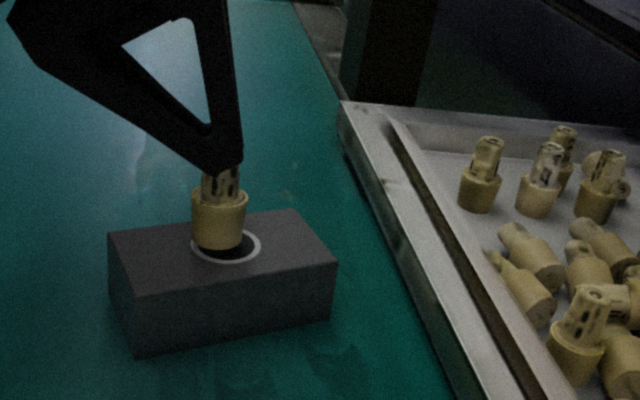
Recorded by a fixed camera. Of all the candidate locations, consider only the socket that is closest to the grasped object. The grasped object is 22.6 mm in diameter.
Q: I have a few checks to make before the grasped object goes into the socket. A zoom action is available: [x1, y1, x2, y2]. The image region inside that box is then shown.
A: [130, 150, 270, 290]
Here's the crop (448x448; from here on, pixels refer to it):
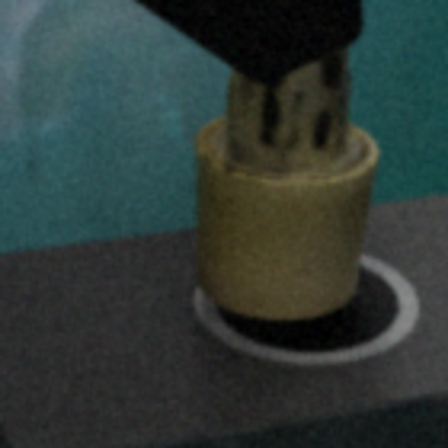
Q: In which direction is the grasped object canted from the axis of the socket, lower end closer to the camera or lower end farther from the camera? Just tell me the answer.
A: closer
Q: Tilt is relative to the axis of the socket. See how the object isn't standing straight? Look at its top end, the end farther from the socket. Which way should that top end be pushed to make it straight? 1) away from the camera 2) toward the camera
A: 2
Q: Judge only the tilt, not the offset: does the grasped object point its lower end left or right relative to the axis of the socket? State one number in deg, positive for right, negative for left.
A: 0
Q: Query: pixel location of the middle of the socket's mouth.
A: (307,301)
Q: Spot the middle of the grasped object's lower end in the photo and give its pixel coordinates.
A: (277,284)
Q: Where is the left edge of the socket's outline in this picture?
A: (214,295)
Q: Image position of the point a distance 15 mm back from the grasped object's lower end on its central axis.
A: (285,177)
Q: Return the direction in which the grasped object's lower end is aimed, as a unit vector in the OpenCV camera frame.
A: [-0.12, 0.91, 0.40]
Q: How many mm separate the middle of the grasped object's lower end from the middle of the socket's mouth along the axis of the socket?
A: 2.2 mm
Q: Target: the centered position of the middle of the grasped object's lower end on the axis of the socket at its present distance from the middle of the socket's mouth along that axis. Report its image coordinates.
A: (308,286)
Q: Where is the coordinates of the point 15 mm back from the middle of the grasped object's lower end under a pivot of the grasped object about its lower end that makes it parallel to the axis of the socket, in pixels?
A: (283,182)
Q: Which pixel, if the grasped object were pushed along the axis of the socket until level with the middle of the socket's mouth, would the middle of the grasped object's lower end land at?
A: (276,299)
